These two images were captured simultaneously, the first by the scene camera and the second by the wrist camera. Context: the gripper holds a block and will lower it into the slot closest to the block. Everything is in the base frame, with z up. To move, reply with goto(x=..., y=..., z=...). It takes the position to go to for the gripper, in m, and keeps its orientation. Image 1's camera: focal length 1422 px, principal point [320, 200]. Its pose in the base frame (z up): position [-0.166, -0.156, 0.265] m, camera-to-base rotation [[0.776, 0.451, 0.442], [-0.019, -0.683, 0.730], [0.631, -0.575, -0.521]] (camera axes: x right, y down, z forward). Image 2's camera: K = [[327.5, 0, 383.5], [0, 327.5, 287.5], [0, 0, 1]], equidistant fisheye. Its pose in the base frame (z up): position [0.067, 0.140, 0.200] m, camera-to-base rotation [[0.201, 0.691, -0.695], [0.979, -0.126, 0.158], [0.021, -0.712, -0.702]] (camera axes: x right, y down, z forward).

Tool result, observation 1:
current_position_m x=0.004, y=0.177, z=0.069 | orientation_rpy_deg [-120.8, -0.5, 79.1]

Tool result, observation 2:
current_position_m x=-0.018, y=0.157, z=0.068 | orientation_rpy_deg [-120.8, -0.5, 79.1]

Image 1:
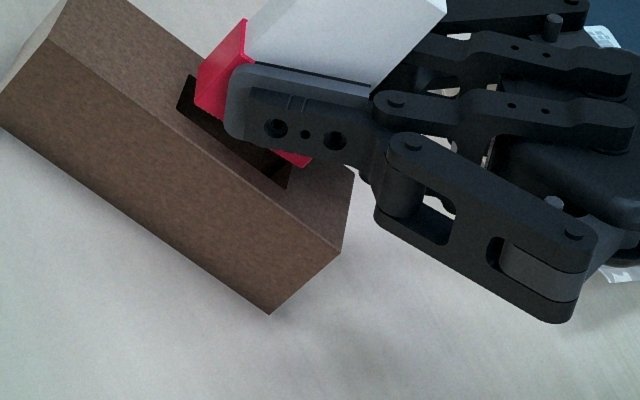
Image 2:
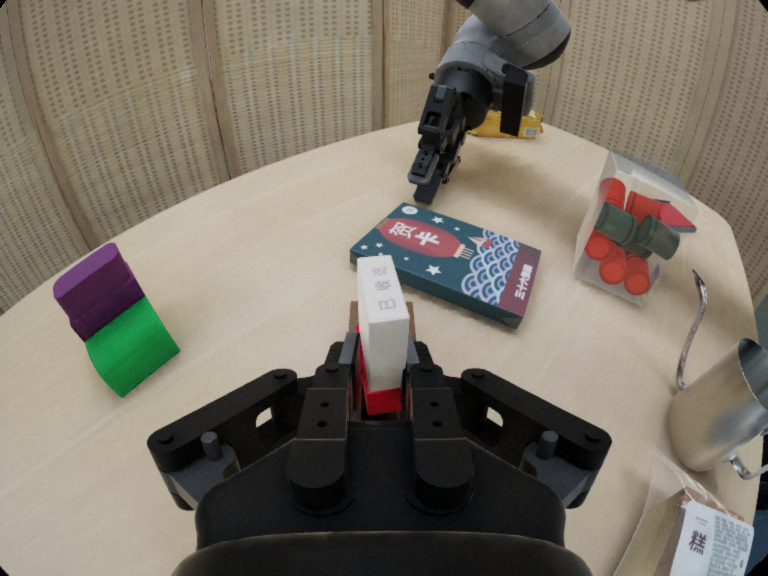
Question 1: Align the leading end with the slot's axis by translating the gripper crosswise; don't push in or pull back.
goto(x=-0.018, y=0.157, z=0.068)
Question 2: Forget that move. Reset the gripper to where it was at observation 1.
goto(x=0.004, y=0.177, z=0.069)
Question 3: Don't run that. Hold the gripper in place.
goto(x=-0.018, y=0.157, z=0.068)
